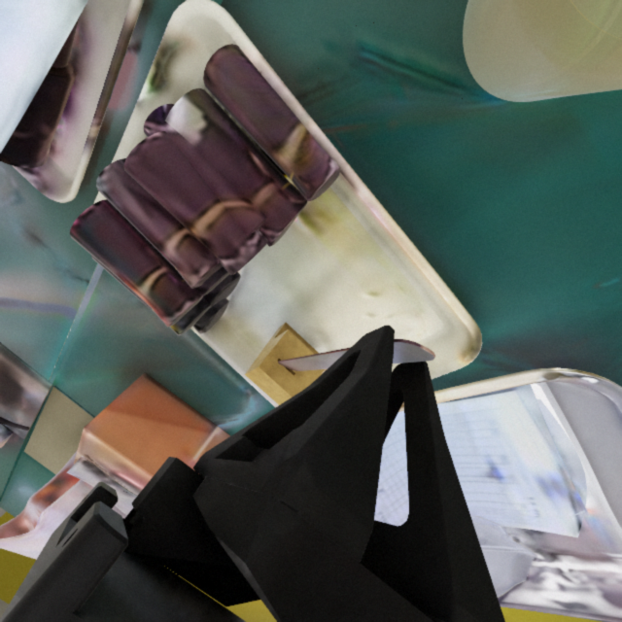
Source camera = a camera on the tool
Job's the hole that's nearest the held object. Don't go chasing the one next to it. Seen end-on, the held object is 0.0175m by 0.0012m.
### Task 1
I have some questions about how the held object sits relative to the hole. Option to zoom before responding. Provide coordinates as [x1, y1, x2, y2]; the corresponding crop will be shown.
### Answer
[250, 300, 350, 400]
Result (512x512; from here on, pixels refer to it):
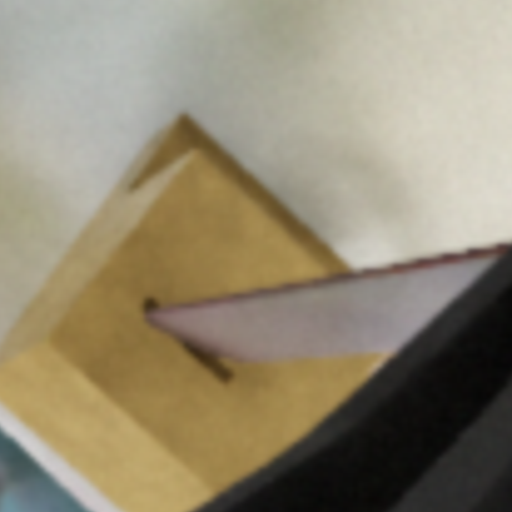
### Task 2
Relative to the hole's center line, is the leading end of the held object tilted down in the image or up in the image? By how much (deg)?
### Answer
Up, 6°
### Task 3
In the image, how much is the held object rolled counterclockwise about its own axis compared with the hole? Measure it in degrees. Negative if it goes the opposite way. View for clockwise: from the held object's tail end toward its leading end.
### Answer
18
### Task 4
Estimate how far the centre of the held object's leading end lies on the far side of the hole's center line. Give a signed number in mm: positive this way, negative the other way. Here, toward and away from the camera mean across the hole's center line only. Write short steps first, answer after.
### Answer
Leading end at x=183, y=338, hole at x=187, y=341
Gap along the axis ≈ 8.3 mm
Pushed straight in, it lands at x=159, y=349
Its miss has a component of 29.2 px toward the camera
Scale that way ≈ 5.69 px/mm
Offset = 29.2 / 5.69 = 5.1 mm
Answer: -5.1
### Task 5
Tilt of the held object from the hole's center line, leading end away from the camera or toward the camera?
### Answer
Away
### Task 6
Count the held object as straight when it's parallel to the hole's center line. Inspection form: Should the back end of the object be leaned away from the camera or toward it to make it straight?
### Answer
The back end should be leaned 10° away from the camera.
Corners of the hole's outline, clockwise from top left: x=149, y=295, x=234, y=374, x=226, y=386, x=140, y=307
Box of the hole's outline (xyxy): [140, 295, 234, 386]
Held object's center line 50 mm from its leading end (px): x=316, y=321
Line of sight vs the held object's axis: 19°
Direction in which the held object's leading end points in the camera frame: [-0.40, 0.20, 0.89]
